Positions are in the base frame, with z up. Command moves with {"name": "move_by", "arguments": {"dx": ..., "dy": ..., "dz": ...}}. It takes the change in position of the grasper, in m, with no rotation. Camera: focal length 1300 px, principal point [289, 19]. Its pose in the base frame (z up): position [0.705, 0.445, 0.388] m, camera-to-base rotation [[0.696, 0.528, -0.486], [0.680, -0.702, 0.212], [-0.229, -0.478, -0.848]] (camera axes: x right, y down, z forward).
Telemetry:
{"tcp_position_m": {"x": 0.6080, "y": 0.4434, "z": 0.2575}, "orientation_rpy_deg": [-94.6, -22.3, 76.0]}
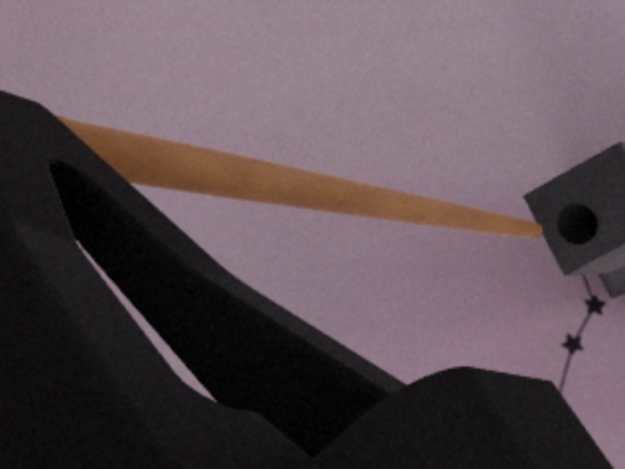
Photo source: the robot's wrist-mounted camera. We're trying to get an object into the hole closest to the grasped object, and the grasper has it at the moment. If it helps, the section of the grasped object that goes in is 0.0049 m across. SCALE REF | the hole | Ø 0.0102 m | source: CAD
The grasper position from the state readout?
{"x": 0.6080, "y": 0.4434, "z": 0.2575}
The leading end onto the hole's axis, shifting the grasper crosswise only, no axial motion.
{"name": "move_by", "arguments": {"dx": 0.0038, "dy": 0.0047, "dz": 0.0021}}
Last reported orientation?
[-94.6, -22.3, 76.0]
